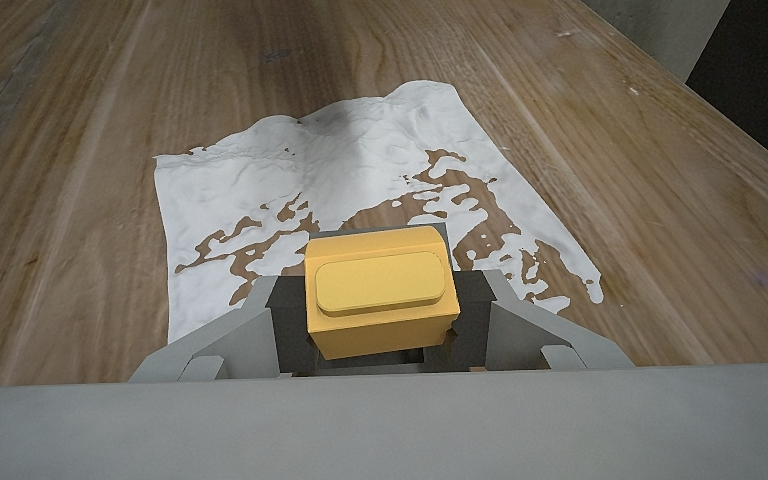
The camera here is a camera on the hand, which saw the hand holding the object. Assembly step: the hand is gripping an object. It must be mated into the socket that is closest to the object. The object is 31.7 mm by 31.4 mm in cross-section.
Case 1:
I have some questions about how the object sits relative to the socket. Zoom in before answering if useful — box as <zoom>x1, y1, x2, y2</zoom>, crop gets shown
<zoom>270, 190, 560, 480</zoom>
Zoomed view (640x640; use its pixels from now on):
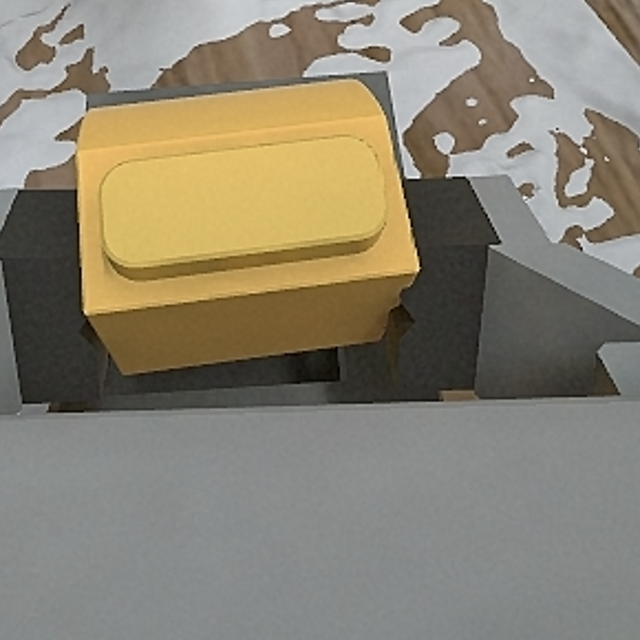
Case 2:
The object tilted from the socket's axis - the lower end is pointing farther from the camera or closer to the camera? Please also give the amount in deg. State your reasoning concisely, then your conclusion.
Lower end at (236, 235)
30 mm back along its center line: (233, 135)
If it were straight, that would be at (211, 87)
The difference has a component of 47.1 px closer to the camera
At about 7.71 px/mm, that's 47.1 / 7.71 = 6.1 mm
Its rear end leans asin(6.1 / 30) = 12° that way, so its lower end points farther from the camera
Answer: farther, 12 deg
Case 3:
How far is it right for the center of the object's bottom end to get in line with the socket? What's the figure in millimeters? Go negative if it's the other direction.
-2.6
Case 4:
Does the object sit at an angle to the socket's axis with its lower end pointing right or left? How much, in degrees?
left, 2 deg
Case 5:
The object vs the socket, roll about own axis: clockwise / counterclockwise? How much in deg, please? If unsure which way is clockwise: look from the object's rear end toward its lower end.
counterclockwise, 5 deg
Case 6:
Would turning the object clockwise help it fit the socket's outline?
Yes.
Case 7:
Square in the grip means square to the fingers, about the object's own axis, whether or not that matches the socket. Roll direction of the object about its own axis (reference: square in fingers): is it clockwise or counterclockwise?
counterclockwise
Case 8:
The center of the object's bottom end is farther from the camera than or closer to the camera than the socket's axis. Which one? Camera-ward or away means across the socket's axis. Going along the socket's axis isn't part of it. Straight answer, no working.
closer
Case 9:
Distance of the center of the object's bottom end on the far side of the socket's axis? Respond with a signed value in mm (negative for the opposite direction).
-4.8
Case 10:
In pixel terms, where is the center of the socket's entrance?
(225, 281)
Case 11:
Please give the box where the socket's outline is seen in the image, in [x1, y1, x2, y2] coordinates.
[108, 181, 347, 395]
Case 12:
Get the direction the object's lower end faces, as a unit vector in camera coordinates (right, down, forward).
[0.00, 0.46, 0.89]
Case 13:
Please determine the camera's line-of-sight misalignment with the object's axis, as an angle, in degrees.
19 deg
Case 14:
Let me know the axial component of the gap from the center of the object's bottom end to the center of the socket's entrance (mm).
20.3 mm
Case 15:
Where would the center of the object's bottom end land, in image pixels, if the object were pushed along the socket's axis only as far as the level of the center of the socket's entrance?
(248, 306)
